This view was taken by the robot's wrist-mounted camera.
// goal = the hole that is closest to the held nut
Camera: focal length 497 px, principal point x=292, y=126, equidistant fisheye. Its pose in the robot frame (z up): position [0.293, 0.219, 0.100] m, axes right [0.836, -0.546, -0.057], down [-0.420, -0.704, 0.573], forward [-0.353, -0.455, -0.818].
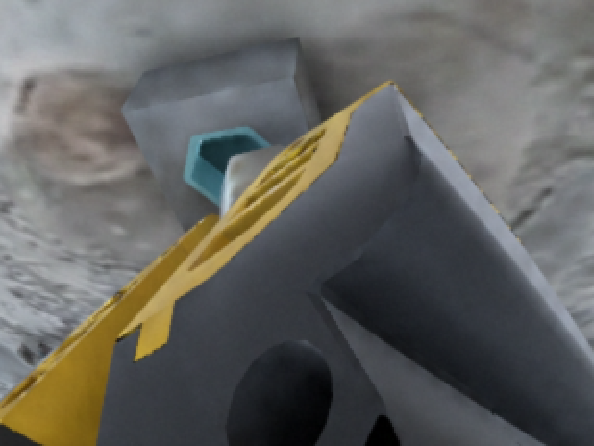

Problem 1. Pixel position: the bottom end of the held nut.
x=266, y=182
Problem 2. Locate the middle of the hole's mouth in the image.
x=235, y=171
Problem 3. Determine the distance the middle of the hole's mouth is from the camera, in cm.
10.7 cm
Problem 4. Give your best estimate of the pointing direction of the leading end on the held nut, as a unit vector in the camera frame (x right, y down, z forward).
[-0.10, -0.58, 0.81]
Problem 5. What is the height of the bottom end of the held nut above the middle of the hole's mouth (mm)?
5.2 mm
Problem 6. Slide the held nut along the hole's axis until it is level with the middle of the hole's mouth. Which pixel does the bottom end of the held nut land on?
x=269, y=166
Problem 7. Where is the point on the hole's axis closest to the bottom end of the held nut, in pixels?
x=231, y=187
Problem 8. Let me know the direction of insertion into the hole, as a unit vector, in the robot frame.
[0.00, 0.00, -1.00]
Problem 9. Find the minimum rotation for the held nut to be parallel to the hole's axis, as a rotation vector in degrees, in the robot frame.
[-5, -7, 0]
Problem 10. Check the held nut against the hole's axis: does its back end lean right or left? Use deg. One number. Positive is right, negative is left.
9
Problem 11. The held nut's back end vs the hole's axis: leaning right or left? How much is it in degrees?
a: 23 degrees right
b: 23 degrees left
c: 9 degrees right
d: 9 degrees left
c
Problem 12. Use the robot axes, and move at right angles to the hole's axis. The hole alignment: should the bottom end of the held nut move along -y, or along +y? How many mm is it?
+y, 2.5 mm
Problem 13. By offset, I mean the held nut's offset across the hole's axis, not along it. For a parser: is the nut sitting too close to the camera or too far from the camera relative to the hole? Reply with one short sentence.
It is too close to the camera.
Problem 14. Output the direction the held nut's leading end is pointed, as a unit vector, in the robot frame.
[-0.13, 0.09, -0.99]
